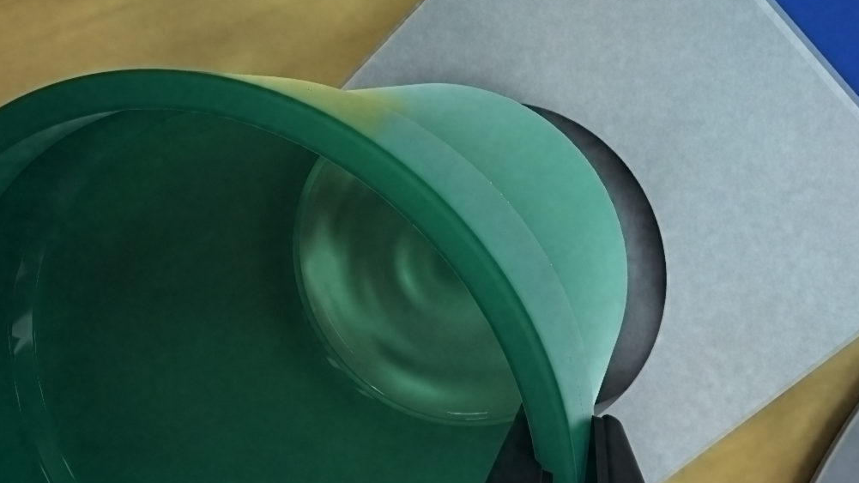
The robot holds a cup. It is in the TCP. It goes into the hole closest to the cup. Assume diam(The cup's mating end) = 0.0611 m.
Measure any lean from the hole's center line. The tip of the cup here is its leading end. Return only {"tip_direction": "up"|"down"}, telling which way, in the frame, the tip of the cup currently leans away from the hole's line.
{"tip_direction": "up"}

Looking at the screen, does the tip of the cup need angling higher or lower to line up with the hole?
Lower

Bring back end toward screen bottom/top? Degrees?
Toward screen top, 8.1°

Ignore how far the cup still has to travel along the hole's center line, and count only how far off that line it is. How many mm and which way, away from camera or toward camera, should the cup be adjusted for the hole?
2.1 mm away from the camera.

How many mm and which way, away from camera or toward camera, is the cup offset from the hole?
2.1 mm toward the camera.

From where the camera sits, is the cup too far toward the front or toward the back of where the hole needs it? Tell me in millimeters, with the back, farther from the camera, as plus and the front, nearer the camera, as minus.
-2.1 mm

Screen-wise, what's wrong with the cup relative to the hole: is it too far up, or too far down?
It's too far up on the screen.

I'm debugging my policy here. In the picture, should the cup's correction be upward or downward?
Downward

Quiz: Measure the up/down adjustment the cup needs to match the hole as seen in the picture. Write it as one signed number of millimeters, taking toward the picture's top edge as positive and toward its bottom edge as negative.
-4.3 mm

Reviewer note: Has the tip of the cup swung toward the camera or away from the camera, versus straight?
The tip has swung 2.0° away from the camera.
